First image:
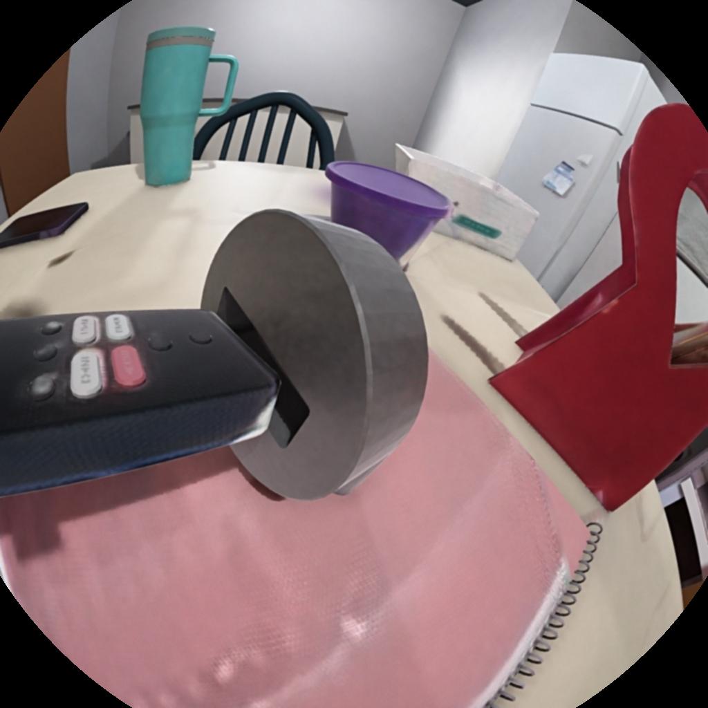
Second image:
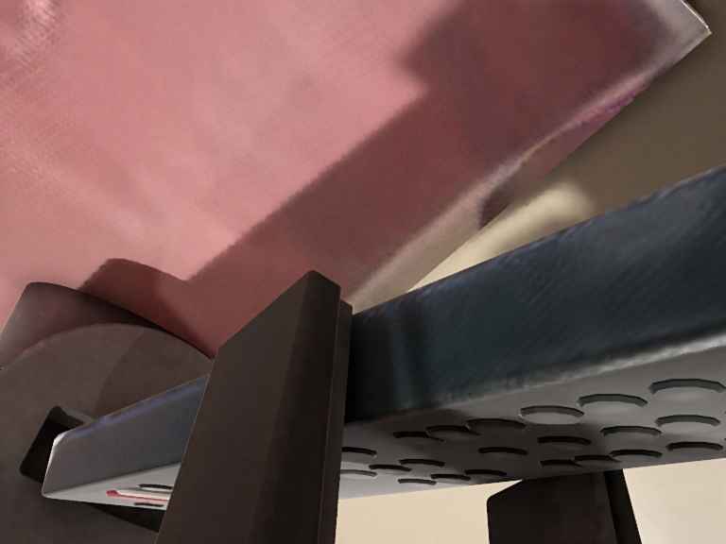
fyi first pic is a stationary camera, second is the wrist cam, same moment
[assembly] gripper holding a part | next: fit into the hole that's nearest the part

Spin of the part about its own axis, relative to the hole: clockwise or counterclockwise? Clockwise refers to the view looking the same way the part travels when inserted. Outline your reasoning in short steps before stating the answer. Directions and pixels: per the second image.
Across its leading end, its midline runs from (127, 506) to (136, 447)
Matched to the hole, that would run from (120, 504) to (143, 449)
So it's rolled about 16° counterclockwise
Answer: counterclockwise

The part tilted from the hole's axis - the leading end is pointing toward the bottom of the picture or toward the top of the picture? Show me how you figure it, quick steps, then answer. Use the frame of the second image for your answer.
Leading end at (132, 476)
50 mm back along its center line: (227, 455)
If it were straight, that would be at (225, 445)
The difference has a component of 10.5 px toward the bottom of the picture
At about 5.09 px/mm, that's 10.5 / 5.09 = 2.1 mm
Its rear end leans asin(2.1 / 50) = 2° that way, so its leading end points toward the top of the picture
Answer: up
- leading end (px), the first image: (237, 361)
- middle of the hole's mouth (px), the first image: (249, 361)
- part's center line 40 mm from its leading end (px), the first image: (82, 380)
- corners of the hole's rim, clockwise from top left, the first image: (225, 282), (313, 408), (284, 454), (212, 331)
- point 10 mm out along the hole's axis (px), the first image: (215, 367)
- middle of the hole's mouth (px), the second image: (125, 476)
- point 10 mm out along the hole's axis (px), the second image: (140, 471)
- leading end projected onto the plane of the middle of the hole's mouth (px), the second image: (127, 478)
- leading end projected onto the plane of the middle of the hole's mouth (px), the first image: (248, 359)
